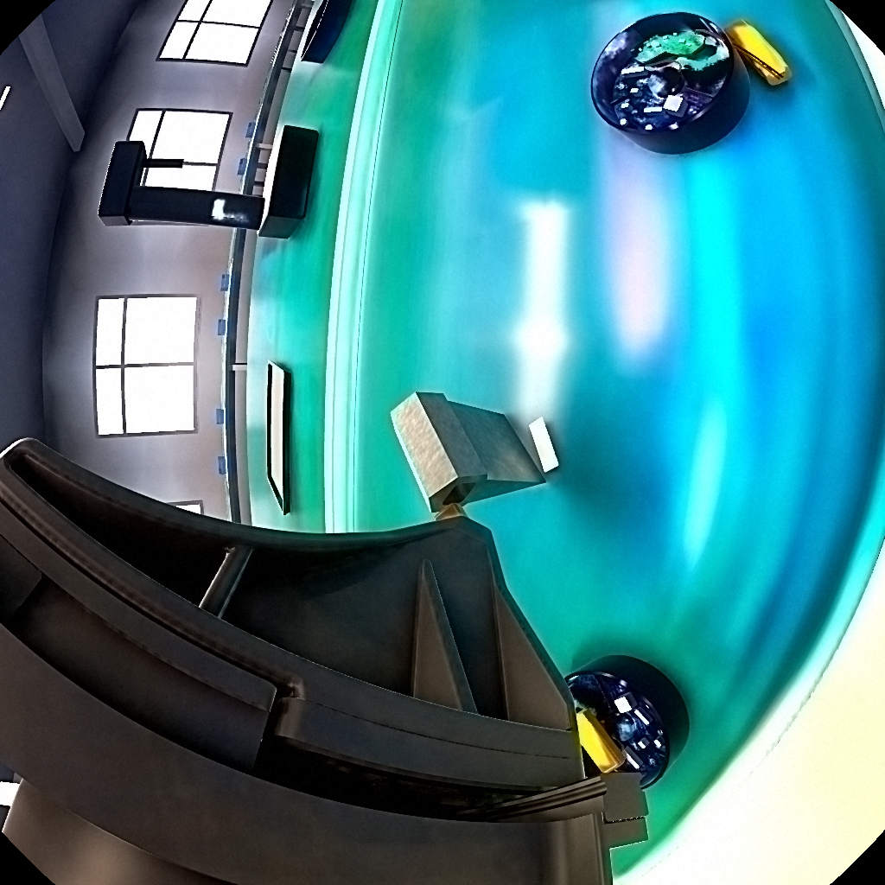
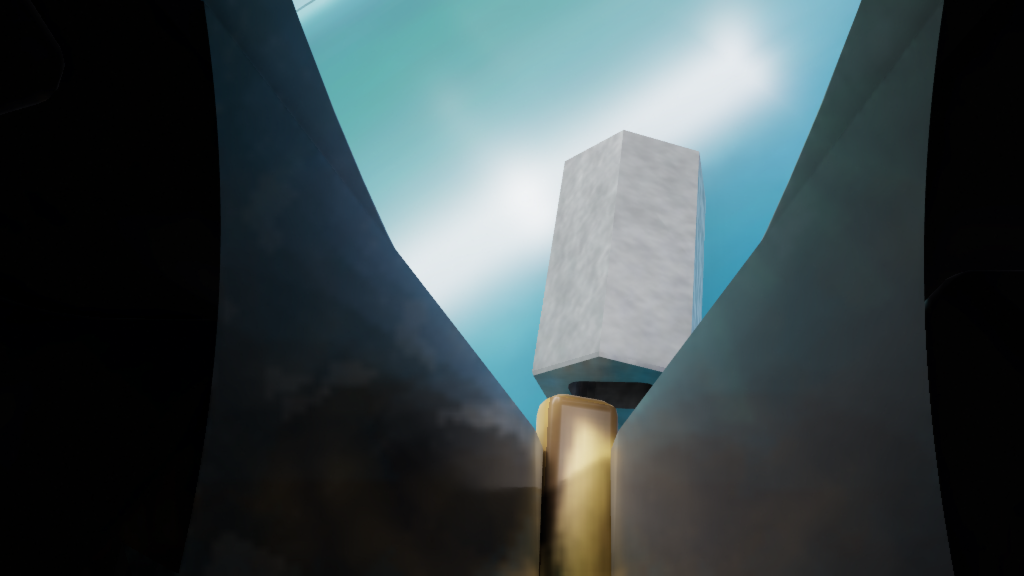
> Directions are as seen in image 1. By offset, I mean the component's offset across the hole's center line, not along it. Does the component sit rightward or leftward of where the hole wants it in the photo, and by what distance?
Leftward, 6.4 mm
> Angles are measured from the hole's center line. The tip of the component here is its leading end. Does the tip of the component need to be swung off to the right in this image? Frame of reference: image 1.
Yes.
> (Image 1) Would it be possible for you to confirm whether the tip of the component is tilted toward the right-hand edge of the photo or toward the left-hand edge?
It is tilted toward the left-hand edge.
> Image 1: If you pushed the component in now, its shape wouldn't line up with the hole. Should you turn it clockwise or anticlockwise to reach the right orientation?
Turn it anticlockwise.
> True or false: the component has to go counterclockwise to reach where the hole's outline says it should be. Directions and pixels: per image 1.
True.
